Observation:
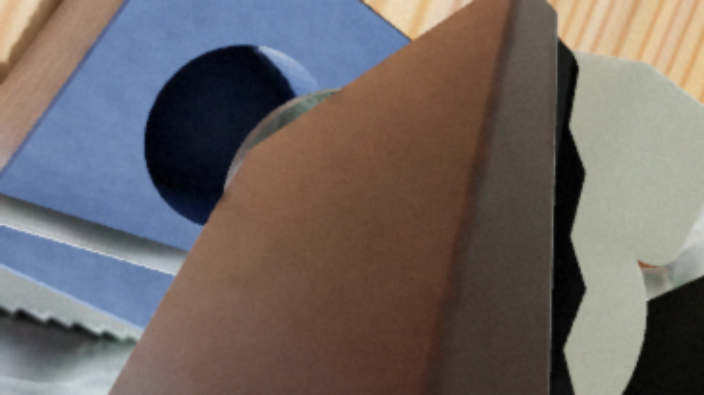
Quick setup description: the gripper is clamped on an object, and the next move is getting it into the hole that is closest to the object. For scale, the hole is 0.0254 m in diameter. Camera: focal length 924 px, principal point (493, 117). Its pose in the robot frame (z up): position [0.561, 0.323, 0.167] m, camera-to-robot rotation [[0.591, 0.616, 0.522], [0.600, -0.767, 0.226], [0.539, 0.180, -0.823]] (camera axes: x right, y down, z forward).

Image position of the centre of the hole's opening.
(242, 139)
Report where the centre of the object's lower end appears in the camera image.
(337, 200)
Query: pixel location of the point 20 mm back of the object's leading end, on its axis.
(418, 254)
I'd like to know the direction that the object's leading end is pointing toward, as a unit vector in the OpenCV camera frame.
[-0.50, -0.16, 0.85]
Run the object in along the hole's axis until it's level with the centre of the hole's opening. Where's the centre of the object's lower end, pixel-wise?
(241, 139)
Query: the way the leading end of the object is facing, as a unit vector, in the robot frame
[0.05, 0.02, -1.00]
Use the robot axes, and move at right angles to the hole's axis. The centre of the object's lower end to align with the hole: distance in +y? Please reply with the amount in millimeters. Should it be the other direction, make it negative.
0
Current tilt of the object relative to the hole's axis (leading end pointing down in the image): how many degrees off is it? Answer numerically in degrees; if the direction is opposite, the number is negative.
1
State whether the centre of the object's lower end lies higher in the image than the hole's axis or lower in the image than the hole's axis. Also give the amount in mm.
0 mm
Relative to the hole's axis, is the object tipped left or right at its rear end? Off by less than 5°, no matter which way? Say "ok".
ok
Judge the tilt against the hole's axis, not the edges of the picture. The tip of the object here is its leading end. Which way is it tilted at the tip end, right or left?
right
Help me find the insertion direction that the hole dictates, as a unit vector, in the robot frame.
[0.00, 0.00, -1.00]
